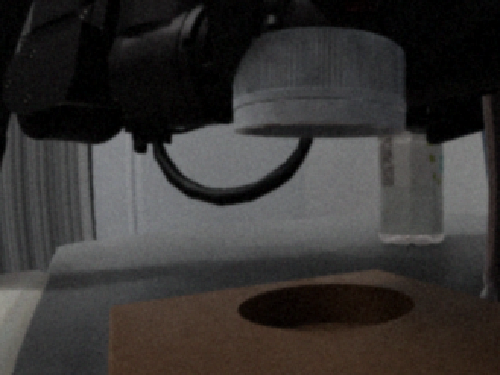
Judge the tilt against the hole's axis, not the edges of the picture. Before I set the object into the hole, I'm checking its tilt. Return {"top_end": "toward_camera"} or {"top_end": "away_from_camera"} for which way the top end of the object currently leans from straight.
{"top_end": "toward_camera"}

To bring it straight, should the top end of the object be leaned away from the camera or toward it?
Lean it 3 degrees away from the camera.

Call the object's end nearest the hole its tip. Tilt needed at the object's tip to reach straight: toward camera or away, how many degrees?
Toward, 3°

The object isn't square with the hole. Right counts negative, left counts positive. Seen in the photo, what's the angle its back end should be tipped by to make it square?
2°
